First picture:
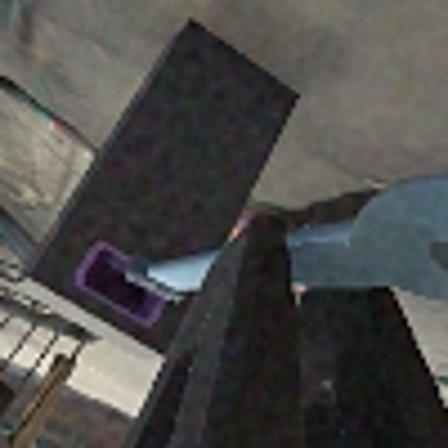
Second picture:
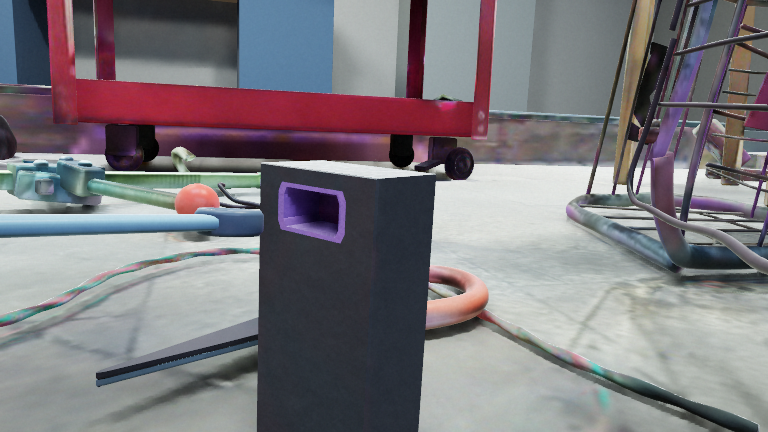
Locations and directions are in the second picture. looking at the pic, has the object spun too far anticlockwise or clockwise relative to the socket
anticlockwise

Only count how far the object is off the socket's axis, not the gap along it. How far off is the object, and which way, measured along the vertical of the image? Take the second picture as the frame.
0.6 mm toward the bottom

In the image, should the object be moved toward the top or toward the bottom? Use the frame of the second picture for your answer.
Top

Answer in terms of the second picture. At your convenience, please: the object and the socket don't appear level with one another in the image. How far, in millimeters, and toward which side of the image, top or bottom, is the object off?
Toward the bottom, 0.6 mm

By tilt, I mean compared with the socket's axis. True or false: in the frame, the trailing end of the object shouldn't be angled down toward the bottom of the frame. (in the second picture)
False

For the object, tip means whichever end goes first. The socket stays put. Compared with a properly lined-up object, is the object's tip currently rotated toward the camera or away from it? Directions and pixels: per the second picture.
The tip is rotated 4° away from the camera.

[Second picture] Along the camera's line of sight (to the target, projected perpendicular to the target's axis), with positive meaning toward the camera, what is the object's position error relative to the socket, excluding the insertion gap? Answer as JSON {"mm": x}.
{"mm": -1.8}

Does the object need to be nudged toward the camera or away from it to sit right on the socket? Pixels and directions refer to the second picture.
Toward it

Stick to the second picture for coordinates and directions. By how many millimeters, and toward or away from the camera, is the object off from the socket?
1.8 mm away from the camera.

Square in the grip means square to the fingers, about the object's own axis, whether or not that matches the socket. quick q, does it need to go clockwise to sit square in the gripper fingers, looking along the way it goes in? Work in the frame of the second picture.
no

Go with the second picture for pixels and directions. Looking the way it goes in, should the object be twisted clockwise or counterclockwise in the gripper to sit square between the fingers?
It should be twisted counterclockwise in the gripper.
